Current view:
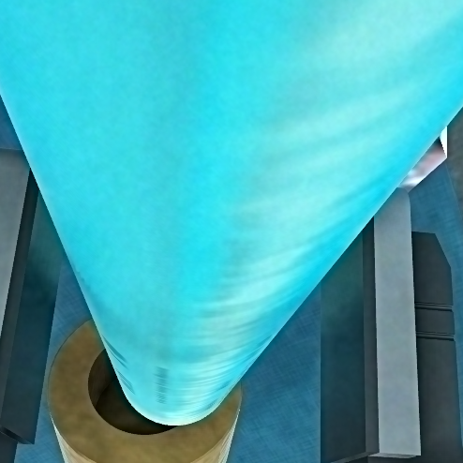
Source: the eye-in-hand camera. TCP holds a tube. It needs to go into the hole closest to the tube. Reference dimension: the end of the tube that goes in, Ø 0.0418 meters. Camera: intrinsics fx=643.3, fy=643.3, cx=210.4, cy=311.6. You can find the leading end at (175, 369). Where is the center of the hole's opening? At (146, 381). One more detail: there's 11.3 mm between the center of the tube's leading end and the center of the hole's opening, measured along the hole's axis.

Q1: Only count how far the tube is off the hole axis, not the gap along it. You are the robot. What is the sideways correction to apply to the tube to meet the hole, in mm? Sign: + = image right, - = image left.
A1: -11.1 mm
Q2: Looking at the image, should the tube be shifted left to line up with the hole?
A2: Yes
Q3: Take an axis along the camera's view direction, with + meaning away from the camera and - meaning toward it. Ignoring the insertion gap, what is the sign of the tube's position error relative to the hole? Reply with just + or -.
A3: -
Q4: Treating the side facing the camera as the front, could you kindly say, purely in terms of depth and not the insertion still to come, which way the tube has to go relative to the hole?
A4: Toward the back
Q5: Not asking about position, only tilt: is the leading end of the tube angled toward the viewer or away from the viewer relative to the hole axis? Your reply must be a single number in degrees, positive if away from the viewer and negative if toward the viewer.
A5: 20
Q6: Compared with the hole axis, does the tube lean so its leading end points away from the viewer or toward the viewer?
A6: away
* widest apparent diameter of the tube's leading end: 111 px
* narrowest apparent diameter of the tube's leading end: 109 px
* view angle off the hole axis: 28°
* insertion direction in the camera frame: [-0.08, 0.56, 0.82]
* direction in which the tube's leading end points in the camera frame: [-0.08, 0.25, 0.97]
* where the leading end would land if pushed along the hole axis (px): (174, 383)
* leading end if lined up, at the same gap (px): (145, 367)
